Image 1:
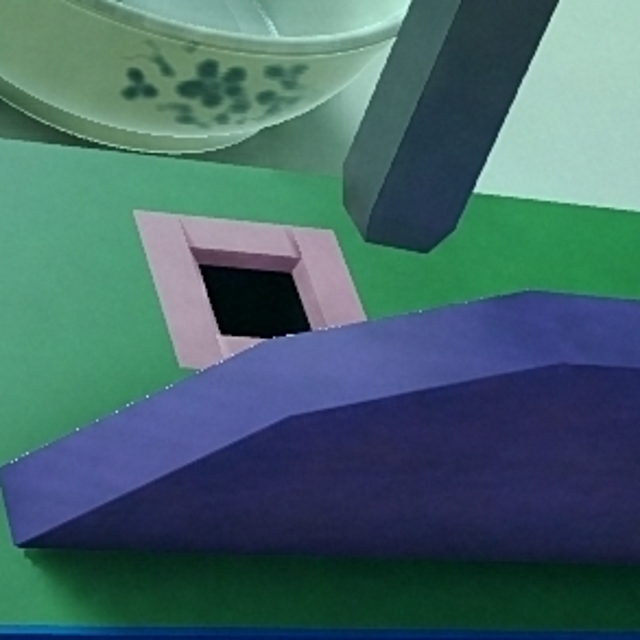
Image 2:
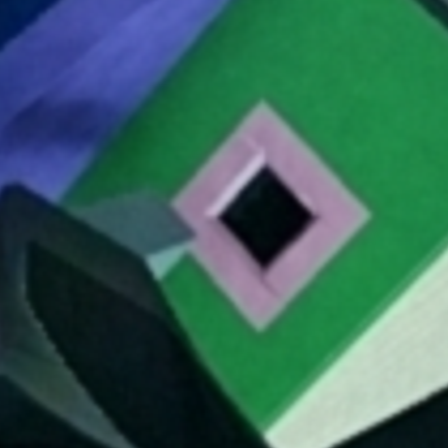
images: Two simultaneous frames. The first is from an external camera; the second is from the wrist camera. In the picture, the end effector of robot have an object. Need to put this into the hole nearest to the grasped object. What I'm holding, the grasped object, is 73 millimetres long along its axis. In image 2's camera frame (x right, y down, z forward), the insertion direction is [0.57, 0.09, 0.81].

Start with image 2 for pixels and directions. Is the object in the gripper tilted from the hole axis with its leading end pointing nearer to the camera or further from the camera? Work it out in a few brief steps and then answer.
Leading end at (163, 232)
10 mm back along its center line: (133, 242)
If it were straight, that would be at (128, 228)
The difference has a component of 6.1 px nearer to the camera
At about 6.32 px/mm, that's 6.1 / 6.32 = 1.0 mm
Its rear end leans asin(1.0 / 10) = 6° that way, so its leading end points further from the camera
Answer: Further

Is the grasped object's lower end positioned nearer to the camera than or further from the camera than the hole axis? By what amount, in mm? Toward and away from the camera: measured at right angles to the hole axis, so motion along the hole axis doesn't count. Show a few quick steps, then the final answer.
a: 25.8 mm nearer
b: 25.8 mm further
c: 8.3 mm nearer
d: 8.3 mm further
Image 2: leading end at (163, 232), hole at (260, 215)
Image 1: leading end at (384, 230), hole at (260, 295)
Let g be the gap along the axis, d the offset away from image 2's camera, and s the offset downward in image 2
s ≈ 3.9 mm
In image 2 it looks 13.4 mm out along the axis: 0.43 g + 0.9 d - 0.02 s = 13.4
In image 1 it looks 11.4 mm out along the axis: 0.79 g - 0.22 d + 0.57 s = 11.4
Solving: g = 13.9 mm, d = 8.3 mm
Answer: d

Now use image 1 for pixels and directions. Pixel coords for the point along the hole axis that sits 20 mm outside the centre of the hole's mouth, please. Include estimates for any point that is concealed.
(322, 152)

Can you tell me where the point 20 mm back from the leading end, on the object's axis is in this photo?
(458, 60)

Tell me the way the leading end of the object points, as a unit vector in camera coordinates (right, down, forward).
[-0.37, 0.78, 0.50]

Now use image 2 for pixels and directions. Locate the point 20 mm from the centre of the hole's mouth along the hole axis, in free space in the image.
(197, 207)

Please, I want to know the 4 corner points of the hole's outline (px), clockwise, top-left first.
(261, 155), (317, 215), (260, 276), (207, 215)

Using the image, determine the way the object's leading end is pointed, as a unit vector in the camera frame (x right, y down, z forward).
[0.51, -0.11, 0.86]

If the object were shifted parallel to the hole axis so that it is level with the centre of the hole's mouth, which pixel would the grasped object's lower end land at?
(208, 236)

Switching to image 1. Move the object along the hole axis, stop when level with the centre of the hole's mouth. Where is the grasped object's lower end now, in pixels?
(339, 326)
